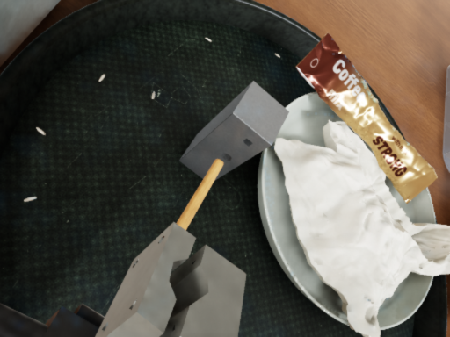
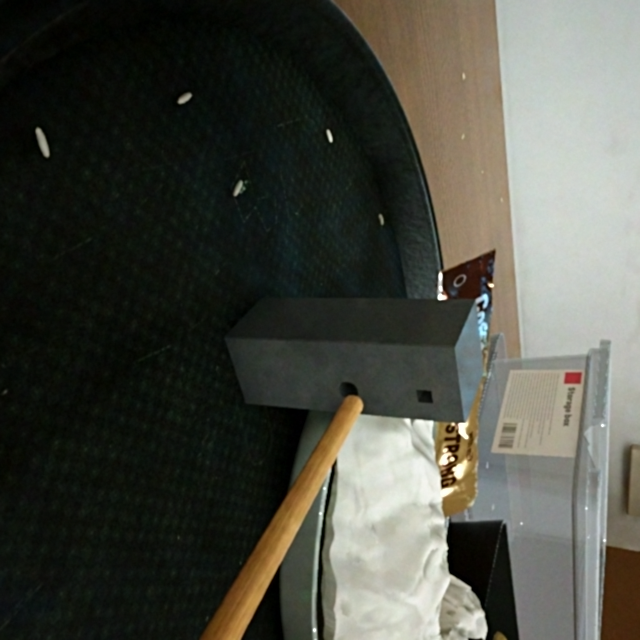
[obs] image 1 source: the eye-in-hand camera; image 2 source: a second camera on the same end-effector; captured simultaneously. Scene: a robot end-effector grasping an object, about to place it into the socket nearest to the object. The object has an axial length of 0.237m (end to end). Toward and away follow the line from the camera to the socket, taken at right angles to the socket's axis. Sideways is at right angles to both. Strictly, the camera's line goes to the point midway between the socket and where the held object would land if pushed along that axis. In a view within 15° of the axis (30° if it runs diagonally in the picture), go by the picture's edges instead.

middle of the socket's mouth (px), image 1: (226, 157)
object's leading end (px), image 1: (219, 161)
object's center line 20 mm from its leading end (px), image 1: (203, 189)
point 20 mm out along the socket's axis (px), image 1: (210, 183)
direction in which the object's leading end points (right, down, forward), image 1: [0.43, -0.74, 0.52]
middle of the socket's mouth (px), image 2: (348, 390)
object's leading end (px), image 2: (354, 401)
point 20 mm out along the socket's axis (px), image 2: (321, 434)
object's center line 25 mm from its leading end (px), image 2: (319, 462)
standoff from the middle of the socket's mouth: 9 mm
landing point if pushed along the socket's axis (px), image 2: (366, 382)
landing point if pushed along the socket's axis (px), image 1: (227, 149)
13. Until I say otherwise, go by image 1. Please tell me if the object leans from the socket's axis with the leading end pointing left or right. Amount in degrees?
1° left
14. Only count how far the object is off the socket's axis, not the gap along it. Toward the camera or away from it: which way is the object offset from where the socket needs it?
Toward
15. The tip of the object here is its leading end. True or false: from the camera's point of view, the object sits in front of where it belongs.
True
